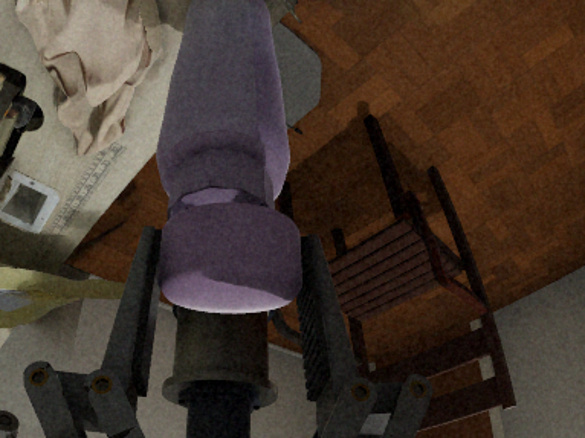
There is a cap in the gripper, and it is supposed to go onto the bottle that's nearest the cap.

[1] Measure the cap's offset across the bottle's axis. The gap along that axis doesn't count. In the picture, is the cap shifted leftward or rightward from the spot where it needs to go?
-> It's shifted rightward.
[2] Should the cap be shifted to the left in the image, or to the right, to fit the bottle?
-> It should be shifted to the left.
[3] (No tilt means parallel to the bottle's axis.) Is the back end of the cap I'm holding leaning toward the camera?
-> No.
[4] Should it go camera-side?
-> No.
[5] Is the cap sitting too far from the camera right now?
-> No
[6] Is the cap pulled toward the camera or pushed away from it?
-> pulled
